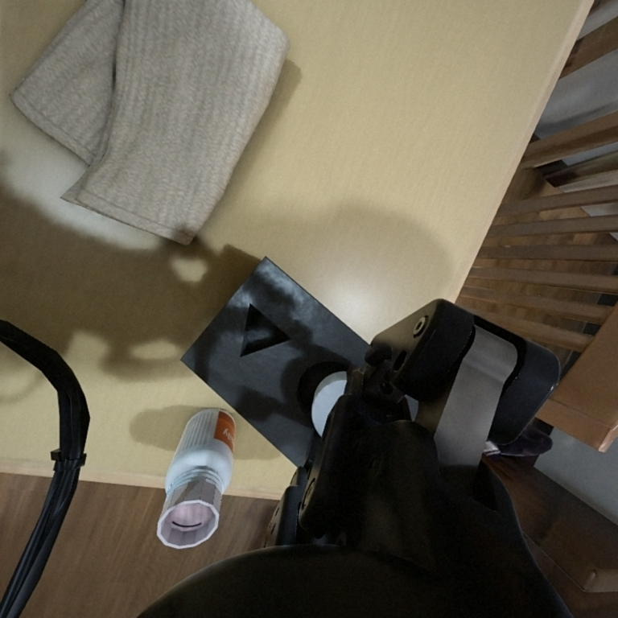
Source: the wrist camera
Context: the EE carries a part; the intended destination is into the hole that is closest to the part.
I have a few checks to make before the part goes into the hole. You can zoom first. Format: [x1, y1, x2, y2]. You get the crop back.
[250, 330, 420, 500]
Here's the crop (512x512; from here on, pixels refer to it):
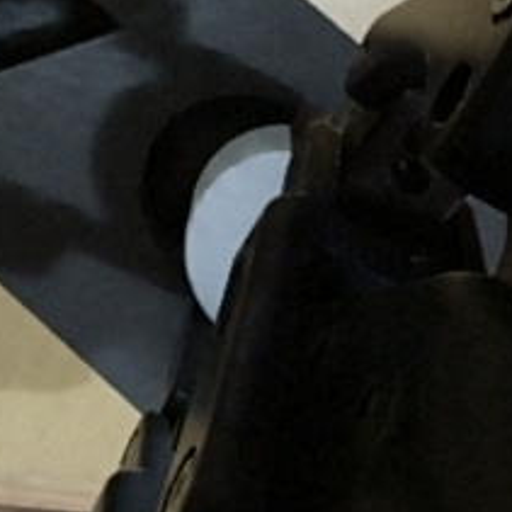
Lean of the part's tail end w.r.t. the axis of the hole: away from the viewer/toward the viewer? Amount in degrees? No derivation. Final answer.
0°
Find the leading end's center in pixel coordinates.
(287, 220)
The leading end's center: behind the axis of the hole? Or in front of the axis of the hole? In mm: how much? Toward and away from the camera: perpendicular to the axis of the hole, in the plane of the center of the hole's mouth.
Behind, 4.4 mm
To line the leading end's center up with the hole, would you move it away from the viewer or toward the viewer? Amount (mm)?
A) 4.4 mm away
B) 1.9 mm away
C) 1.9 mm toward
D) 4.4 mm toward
D
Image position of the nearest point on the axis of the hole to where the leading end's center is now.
(238, 205)
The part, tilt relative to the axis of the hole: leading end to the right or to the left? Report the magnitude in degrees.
Right, 2°
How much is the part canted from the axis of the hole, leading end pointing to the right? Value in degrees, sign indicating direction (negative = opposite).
2
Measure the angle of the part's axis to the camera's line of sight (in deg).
23°
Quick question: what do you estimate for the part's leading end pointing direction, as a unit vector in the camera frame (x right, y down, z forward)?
[0.12, -0.02, 0.99]
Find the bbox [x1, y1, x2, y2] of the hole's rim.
[139, 94, 339, 293]
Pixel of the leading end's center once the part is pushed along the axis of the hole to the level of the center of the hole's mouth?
(285, 208)
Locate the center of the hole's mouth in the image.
(238, 193)
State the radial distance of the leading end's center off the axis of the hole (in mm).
11.6 mm
